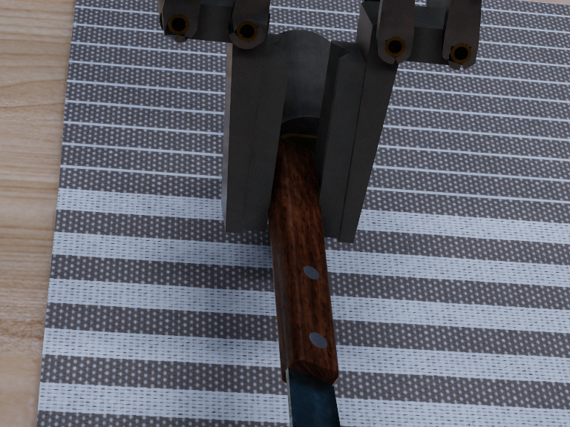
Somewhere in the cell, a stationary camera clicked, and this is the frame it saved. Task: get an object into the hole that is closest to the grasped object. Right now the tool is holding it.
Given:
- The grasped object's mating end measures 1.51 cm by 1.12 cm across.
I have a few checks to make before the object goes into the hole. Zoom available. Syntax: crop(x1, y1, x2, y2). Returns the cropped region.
crop(210, 80, 400, 270)
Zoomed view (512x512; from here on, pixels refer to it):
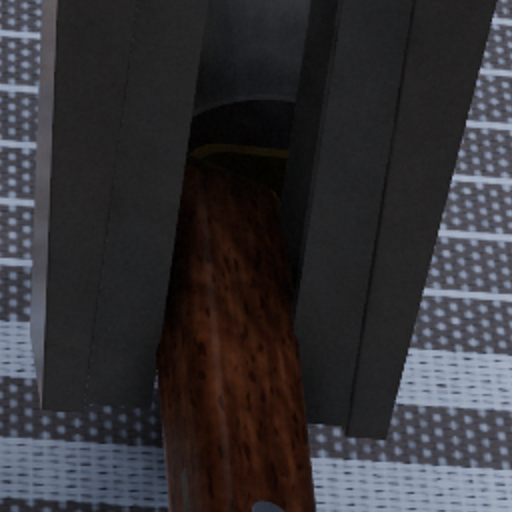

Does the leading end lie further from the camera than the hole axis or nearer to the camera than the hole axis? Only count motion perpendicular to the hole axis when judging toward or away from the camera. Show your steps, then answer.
Leading end at (212,191), hole at (257,198)
Gap along the axis ≈ 0.0 mm
Pushed straight in, it lands at (212,191)
Its miss has a component of 11.2 px nearer to the camera
Scale that way ≈ 6.82 px/mm
Offset = 11.2 / 6.82 = 1.6 mm
Answer: Nearer

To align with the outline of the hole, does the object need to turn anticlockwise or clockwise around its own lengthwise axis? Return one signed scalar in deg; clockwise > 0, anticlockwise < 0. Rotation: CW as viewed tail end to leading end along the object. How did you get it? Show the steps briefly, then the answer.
Across its leading end, its midline runs from (161,169) to (262,213)
Matched to the hole, that would run from (153,185) to (269,197)
So it's rolled about 21° clockwise
Answer: -21

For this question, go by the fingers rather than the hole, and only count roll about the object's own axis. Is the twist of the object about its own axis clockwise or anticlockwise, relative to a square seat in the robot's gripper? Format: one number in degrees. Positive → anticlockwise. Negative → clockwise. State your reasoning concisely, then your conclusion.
Across its leading end, its midline runs from (161,169) to (262,213)
Square in the fingers, that would run from (153,186) to (270,196)
So it's rolled about 22° clockwise
Answer: -22

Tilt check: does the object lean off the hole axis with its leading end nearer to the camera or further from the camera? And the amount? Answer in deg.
0°

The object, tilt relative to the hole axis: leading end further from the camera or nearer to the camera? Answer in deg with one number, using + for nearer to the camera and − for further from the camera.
0

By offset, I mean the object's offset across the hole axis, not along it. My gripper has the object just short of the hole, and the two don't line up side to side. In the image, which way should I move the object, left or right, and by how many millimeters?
Right, 5.2 mm

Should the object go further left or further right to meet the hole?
right

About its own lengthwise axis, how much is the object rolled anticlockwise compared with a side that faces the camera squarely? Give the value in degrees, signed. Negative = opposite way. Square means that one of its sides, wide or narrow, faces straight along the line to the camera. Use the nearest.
-35
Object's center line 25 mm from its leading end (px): (225,327)
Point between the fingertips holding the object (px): (208,361)
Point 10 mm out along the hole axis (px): (263,251)
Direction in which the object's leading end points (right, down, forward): [-0.06, -0.64, 0.77]
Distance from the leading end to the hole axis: 5.5 mm
